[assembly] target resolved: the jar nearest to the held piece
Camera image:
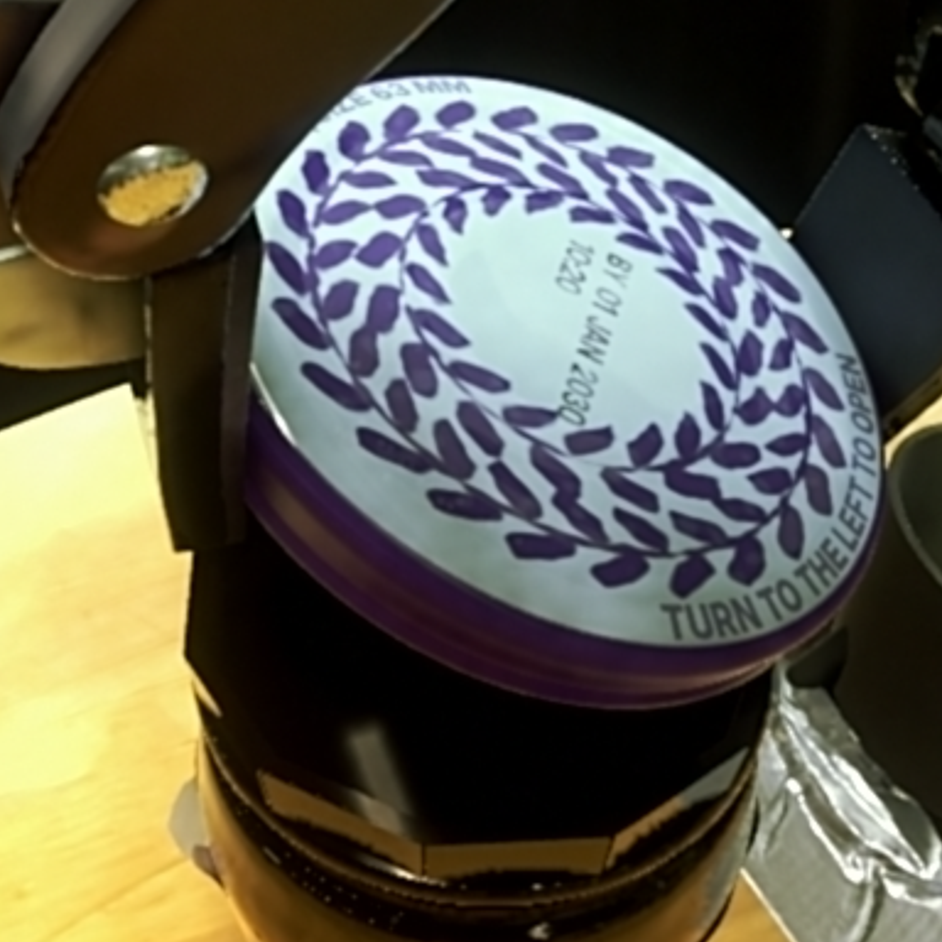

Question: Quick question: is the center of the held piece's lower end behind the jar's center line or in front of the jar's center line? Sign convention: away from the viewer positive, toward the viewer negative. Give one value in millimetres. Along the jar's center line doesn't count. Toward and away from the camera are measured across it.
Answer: 12.2

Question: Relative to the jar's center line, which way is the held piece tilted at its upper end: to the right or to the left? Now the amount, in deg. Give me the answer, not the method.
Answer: Right, 19°

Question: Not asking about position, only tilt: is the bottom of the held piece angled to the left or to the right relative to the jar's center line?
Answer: Left

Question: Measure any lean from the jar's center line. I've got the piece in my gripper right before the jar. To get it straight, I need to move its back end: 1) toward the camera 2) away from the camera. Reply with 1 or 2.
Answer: 2

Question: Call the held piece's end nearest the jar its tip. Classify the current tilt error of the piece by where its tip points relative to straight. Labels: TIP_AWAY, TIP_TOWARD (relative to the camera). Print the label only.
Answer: TIP_AWAY
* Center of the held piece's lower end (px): (549, 363)
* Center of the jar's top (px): (482, 568)
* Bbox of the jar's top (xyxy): [183, 387, 784, 843]
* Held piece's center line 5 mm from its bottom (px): (568, 331)
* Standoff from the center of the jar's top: 15.9 mm
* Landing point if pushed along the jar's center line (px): (544, 488)
